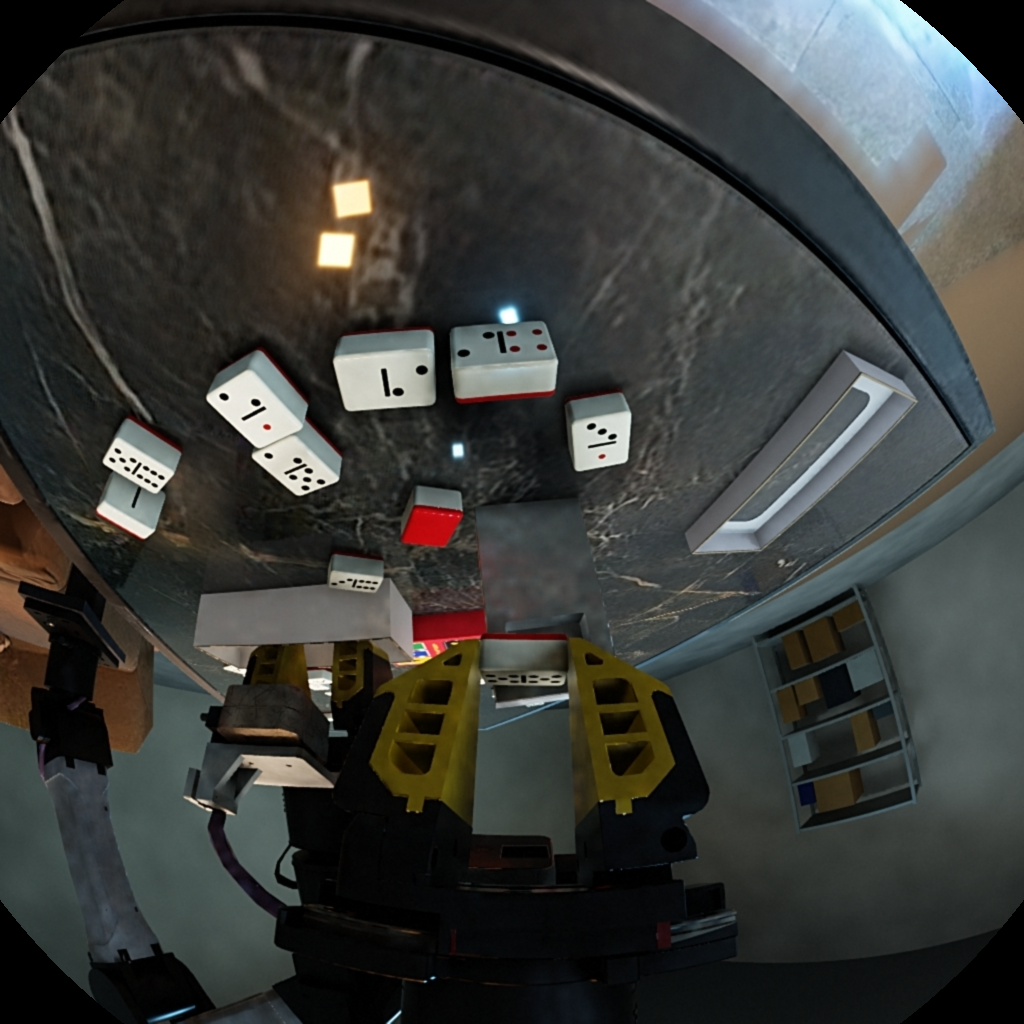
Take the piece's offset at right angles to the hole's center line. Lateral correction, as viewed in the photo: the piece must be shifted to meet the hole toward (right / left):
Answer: Right
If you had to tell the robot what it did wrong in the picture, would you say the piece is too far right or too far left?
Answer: I'd say it's too far left.
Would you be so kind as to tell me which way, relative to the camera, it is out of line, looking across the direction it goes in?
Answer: Toward the camera
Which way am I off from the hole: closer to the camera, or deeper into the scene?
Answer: Closer to the camera.
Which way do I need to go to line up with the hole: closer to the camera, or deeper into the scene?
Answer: Deeper into the scene.
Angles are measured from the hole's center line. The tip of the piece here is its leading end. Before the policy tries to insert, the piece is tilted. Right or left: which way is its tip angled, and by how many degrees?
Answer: Right, 4.5 degrees
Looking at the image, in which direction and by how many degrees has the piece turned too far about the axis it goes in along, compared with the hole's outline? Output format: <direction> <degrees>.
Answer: clockwise 9.0
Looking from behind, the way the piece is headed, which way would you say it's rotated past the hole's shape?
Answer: Clockwise.
